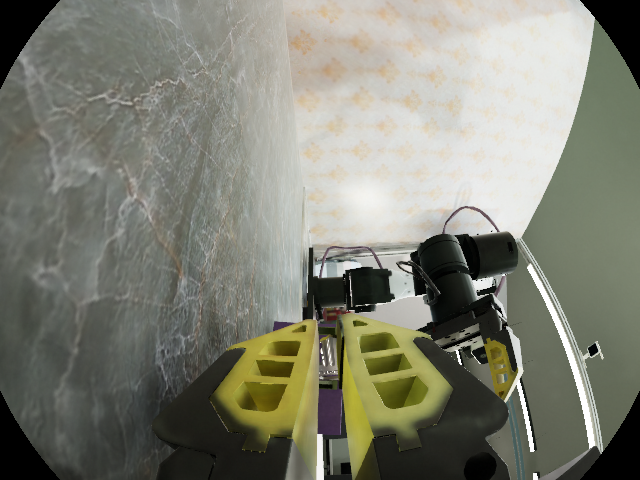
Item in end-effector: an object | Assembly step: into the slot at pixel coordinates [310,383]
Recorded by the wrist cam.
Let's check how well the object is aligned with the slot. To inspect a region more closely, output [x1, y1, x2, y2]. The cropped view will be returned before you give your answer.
[250, 300, 390, 440]
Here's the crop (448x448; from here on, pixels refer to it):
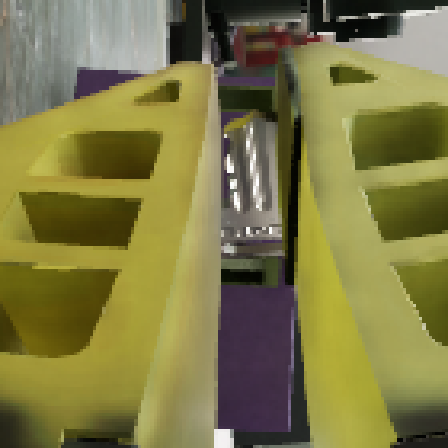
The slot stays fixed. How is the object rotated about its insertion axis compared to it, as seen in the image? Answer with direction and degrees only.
counterclockwise 6 degrees
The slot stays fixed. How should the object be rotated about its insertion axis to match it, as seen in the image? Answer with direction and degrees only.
clockwise 6 degrees
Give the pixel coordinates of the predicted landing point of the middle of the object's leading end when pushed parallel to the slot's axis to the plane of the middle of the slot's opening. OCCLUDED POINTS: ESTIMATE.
x=267, y=269
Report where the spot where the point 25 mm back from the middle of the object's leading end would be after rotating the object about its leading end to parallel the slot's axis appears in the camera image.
x=265, y=228
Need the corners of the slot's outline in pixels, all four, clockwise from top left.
x=127, y=250, x=265, y=259, x=263, y=283, x=124, y=274
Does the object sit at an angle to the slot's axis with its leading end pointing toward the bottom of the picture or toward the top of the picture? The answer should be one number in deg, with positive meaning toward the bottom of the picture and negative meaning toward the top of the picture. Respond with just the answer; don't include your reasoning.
11
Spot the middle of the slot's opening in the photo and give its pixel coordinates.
x=194, y=268
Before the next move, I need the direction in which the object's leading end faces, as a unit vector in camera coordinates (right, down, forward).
[0.08, 0.79, 0.61]
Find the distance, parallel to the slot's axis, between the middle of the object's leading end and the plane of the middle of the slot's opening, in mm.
Hard to tell from nearly end-on: roughly 18 to 36 mm. A look from the side would settle it.
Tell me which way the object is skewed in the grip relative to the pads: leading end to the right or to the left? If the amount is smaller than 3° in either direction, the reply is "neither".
neither
